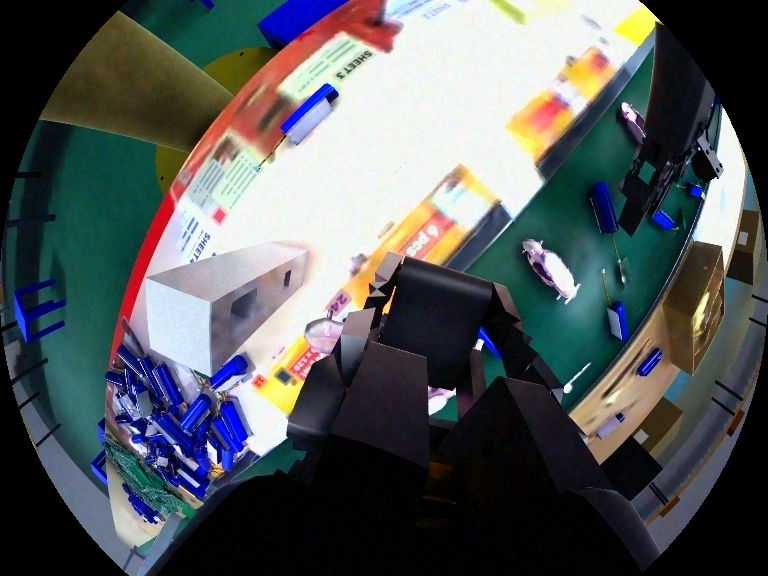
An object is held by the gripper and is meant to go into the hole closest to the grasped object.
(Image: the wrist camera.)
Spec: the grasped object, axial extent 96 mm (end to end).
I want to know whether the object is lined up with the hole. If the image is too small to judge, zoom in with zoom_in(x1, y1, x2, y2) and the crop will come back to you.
zoom_in(170, 210, 350, 390)
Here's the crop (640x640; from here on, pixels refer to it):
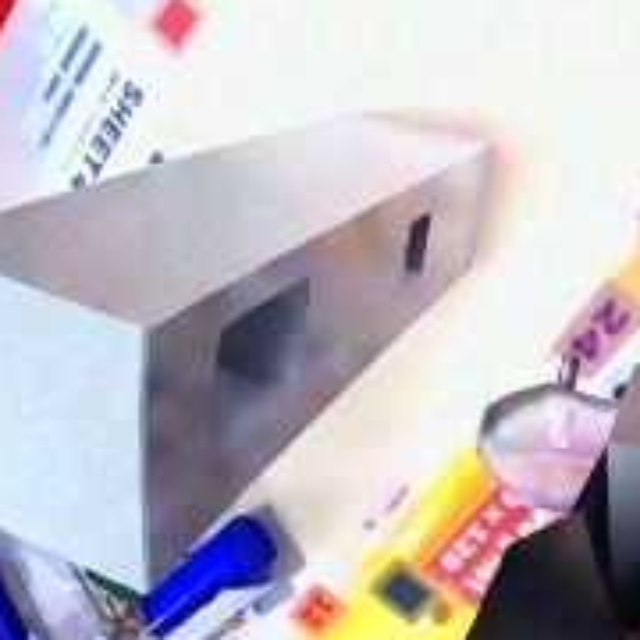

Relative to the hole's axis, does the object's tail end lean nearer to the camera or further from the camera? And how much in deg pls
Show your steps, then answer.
If it were straight, the object would be seen about 81° from end-on
It's seen about 88° from end-on
Its tail end leans 88 - 81 = 7° further from the camera, so its leading end points nearer to the camera
Final answer: further, 7°

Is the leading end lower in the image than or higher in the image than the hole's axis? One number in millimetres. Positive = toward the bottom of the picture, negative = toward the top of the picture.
-0.1

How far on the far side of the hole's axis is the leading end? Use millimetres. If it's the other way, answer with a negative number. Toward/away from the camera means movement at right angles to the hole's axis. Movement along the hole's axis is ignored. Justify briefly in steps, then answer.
Leading end at (480,428), hole at (262,363)
Gap along the axis ≈ 36.2 mm
Pushed straight in, it lands at (247,358)
Its miss has a component of 16.3 px nearer to the camera
Scale that way ≈ 2.59 px/mm
Offset = 16.3 / 2.59 = 6.3 mm
Final answer: -6.3

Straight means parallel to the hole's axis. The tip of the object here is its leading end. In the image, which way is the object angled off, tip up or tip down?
Tip down

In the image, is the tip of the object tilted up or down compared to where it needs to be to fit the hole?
down

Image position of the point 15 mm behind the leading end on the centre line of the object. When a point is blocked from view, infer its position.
(586,450)

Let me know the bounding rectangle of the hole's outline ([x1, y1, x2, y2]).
[209, 270, 313, 471]

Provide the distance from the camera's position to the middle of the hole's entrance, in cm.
14.7 cm

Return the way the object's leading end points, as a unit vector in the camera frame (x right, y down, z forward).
[-0.95, -0.21, -0.21]

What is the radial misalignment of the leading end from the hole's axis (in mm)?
6.3 mm
